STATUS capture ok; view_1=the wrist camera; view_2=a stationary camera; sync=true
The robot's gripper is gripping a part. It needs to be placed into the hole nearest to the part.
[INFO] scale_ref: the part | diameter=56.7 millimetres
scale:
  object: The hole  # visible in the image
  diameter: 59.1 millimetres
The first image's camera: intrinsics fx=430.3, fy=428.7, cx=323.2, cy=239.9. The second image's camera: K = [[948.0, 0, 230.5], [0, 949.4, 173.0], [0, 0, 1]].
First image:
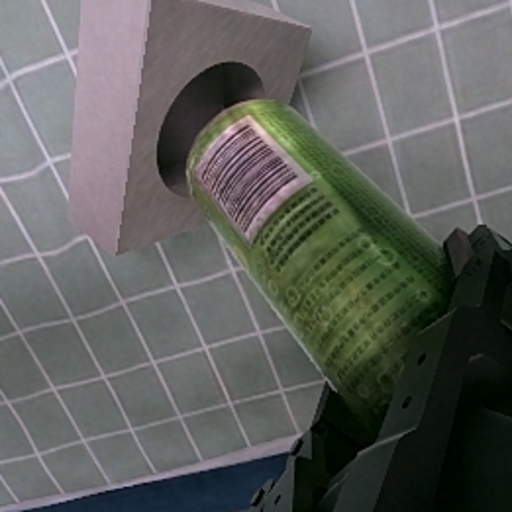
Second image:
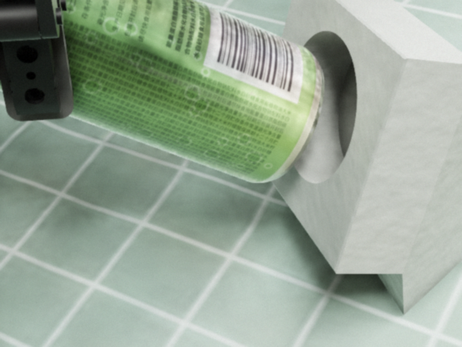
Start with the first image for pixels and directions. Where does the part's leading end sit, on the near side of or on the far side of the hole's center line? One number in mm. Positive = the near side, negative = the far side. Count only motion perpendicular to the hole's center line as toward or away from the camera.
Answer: -10.5
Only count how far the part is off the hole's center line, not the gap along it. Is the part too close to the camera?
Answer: No.
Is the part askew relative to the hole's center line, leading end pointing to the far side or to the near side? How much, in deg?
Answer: Far side, 11 degrees
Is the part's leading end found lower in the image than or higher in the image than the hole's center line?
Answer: Lower
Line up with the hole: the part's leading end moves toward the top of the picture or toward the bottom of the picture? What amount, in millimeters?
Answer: Up, 1.4 mm
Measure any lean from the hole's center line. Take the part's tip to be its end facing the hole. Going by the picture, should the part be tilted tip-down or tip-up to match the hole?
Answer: tip-down
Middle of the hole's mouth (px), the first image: [217, 134]
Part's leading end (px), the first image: [243, 154]
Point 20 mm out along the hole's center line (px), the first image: [253, 157]
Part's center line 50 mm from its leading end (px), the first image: [312, 231]
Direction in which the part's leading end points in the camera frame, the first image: [-0.60, -0.66, 0.45]
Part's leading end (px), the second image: [287, 119]
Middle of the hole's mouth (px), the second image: [318, 107]
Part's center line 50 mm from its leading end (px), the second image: [175, 74]
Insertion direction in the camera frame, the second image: [0.92, 0.04, 0.39]
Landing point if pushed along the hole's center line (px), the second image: [306, 120]
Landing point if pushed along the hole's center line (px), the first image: [228, 145]
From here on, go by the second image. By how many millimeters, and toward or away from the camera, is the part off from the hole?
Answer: 9.0 mm away from the camera.
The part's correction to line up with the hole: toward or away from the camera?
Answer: Toward
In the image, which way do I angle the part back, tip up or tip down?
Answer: Tip up
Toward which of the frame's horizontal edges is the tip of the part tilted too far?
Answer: Toward the bottom edge
